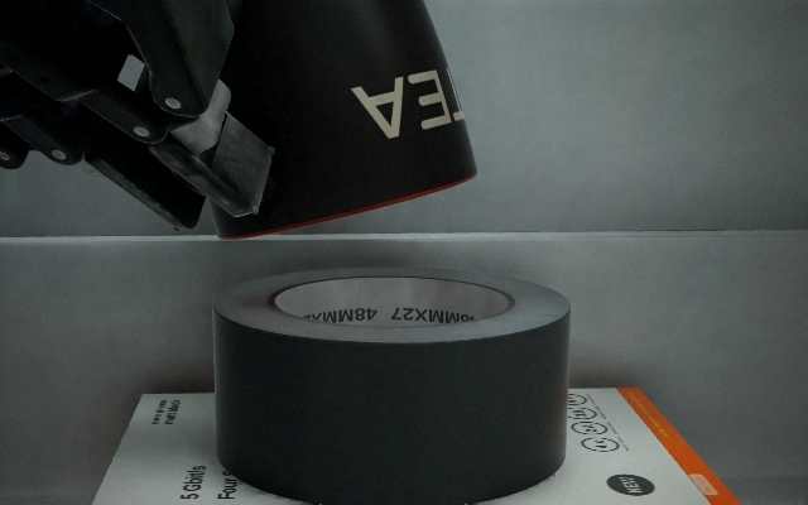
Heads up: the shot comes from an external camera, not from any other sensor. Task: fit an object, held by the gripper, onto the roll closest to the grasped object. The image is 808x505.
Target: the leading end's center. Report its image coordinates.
(349, 207)

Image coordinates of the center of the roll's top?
(391, 299)

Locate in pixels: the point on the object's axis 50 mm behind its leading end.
(311, 59)

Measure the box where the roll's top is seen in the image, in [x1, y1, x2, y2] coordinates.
[211, 266, 572, 341]

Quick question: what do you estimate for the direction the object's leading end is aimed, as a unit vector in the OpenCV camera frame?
[0.24, 0.97, 0.10]

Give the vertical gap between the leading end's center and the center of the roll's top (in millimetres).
29.1 mm

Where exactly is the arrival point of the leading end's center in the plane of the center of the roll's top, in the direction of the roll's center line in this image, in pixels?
(349, 294)

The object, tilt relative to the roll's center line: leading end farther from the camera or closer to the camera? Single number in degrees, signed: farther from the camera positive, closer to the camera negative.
-4.4

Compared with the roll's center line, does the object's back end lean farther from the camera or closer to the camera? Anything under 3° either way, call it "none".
Farther

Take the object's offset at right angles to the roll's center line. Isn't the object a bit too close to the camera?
No

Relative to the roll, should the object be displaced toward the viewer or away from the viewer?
Toward the viewer

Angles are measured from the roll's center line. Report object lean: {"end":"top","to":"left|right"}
{"end":"top","to":"left"}

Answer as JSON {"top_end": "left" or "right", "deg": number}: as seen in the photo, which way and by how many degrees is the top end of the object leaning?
{"top_end": "left", "deg": 14.1}

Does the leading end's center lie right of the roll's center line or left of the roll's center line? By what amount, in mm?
Left, 14.0 mm
